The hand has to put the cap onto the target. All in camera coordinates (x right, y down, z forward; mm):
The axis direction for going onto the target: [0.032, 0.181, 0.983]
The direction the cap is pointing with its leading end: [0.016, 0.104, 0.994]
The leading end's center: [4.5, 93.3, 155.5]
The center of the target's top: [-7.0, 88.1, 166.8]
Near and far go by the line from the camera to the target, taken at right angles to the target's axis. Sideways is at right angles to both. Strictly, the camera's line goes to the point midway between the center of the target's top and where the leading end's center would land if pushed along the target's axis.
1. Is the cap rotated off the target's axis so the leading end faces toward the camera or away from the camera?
toward
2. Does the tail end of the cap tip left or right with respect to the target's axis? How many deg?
1 degree right
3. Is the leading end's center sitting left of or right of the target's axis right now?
right
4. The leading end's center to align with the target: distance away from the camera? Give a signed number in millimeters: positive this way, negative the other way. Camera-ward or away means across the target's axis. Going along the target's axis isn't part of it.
-5.8
